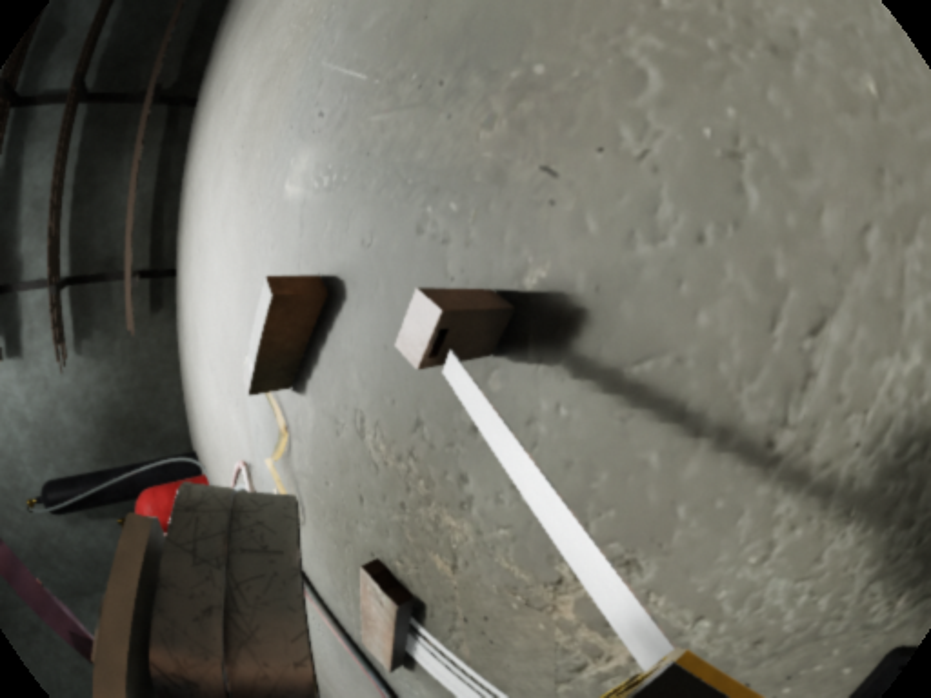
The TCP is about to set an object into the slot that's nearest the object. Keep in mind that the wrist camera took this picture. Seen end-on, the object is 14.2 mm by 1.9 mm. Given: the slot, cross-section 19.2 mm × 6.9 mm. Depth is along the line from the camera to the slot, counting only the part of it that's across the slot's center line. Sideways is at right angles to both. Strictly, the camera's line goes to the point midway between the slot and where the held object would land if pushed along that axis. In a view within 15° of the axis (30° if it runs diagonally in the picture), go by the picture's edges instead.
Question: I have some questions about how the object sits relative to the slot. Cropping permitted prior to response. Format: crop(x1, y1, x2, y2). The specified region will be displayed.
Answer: crop(350, 250, 540, 440)
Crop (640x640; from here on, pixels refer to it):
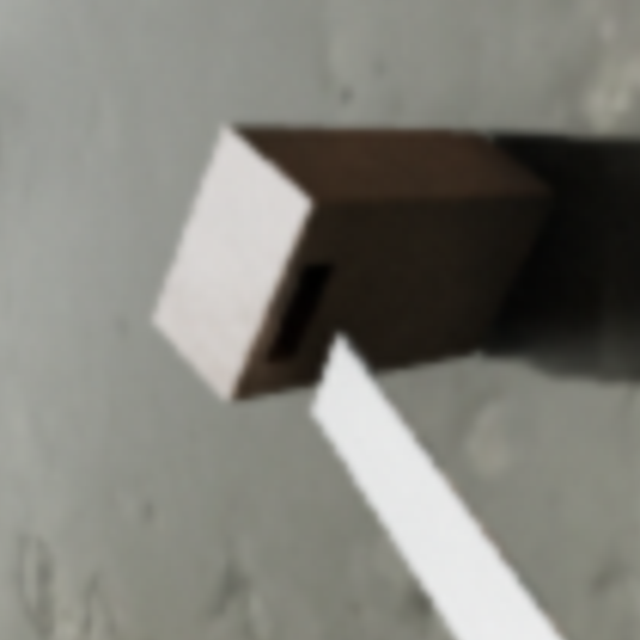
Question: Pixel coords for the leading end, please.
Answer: (330, 374)
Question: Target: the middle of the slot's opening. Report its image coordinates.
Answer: (299, 313)
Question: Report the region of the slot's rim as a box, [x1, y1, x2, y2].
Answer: [262, 261, 336, 363]
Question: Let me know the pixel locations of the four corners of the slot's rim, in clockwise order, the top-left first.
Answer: (305, 264), (336, 261), (293, 358), (262, 363)
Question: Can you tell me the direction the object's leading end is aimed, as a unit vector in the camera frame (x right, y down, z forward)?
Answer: [-0.38, -0.47, 0.80]
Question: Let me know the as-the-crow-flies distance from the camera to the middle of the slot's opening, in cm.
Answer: 20.0 cm
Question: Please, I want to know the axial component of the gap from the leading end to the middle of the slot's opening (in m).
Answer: 0.009 m
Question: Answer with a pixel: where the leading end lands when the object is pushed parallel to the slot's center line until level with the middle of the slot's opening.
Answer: (297, 342)
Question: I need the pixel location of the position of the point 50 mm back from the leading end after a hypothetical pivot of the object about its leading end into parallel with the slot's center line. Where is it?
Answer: (547, 587)
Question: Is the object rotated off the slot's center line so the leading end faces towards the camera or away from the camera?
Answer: away
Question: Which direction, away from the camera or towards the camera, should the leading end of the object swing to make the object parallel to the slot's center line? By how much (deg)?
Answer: towards, 23.9°
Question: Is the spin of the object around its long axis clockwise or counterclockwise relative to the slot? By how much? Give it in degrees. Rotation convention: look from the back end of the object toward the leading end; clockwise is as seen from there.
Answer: Unclear from this view: somewhere between 26.0° clockwise and 3.0° counterclockwise. I'd look again from closer, or from another side.
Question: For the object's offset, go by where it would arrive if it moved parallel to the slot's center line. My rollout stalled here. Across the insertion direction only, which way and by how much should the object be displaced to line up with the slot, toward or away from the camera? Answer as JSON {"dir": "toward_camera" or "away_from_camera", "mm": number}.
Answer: {"dir": "toward_camera", "mm": 6}
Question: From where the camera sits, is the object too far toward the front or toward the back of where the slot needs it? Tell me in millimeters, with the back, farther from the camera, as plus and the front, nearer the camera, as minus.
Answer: +6 mm
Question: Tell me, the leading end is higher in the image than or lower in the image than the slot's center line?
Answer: lower
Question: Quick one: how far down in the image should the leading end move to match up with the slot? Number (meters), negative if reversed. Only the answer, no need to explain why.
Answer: -0.003
